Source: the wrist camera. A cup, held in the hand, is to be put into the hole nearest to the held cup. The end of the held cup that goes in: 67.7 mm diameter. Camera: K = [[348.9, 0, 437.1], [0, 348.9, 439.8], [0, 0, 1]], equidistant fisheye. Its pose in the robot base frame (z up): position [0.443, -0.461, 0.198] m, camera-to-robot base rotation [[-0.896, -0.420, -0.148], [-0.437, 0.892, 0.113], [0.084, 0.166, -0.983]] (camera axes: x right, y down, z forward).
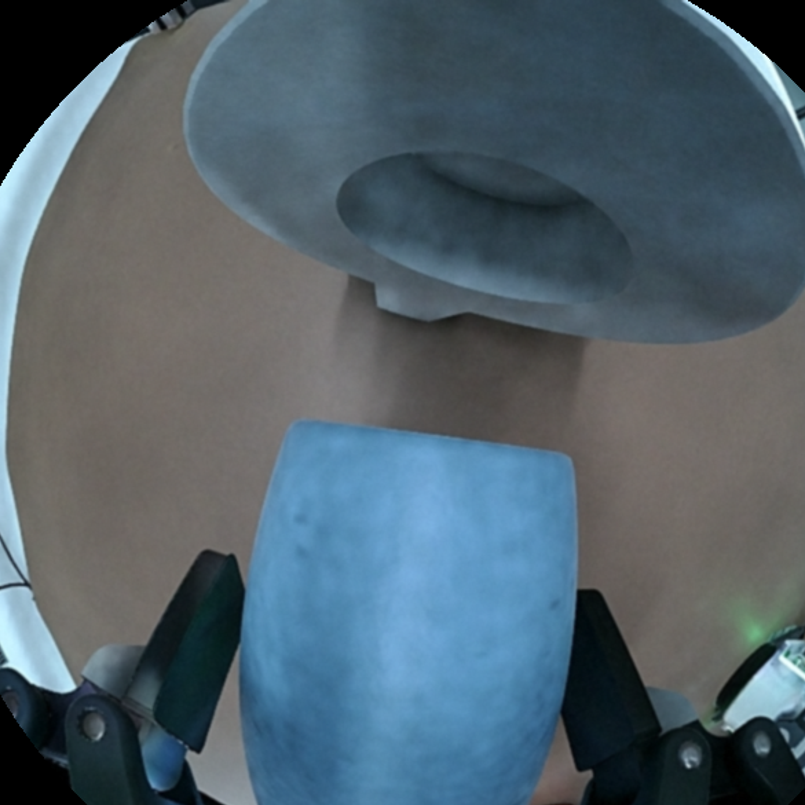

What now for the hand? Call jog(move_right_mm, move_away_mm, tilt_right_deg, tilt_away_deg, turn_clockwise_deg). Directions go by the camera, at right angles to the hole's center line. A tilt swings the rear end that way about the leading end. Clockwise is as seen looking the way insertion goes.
jog(-0.3, 13.6, -7, 8, 0)
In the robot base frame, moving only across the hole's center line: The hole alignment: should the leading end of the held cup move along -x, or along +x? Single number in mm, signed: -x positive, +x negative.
1.1
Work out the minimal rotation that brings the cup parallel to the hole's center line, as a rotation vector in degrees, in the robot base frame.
[-8, -2, -7]
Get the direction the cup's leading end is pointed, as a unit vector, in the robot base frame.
[0.30, -0.94, -0.15]
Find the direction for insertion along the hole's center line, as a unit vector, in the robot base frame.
[0.19, -0.98, 0.00]
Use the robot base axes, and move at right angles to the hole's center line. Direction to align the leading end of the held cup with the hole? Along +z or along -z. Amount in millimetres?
-z, 13.6 mm
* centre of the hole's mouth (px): (481, 247)
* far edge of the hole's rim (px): (470, 288)
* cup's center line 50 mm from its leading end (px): (403, 660)
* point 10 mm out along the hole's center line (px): (471, 284)
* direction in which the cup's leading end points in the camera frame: [0.13, -0.99, -0.01]
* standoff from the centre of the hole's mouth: 44.7 mm
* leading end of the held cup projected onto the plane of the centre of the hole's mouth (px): (489, 222)
